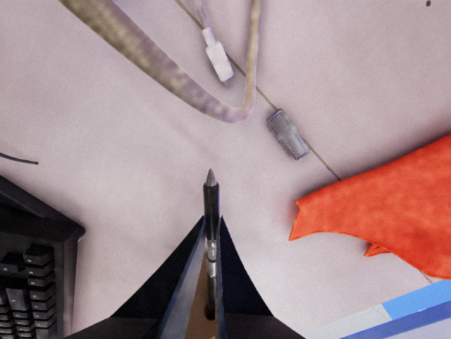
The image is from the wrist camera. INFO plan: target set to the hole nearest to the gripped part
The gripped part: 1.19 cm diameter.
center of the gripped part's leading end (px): (214, 298)
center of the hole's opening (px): (211, 310)
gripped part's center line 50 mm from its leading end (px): (213, 262)
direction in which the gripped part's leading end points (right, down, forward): [-0.01, 0.91, 0.42]
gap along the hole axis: 0.6 mm
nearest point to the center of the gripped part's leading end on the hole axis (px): (211, 310)
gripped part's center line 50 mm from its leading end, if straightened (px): (214, 262)
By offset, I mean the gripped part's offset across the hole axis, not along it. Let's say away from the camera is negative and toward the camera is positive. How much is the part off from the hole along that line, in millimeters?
-8.2 mm
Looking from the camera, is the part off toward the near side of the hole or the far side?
Far side
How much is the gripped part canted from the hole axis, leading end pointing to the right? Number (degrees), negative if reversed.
1
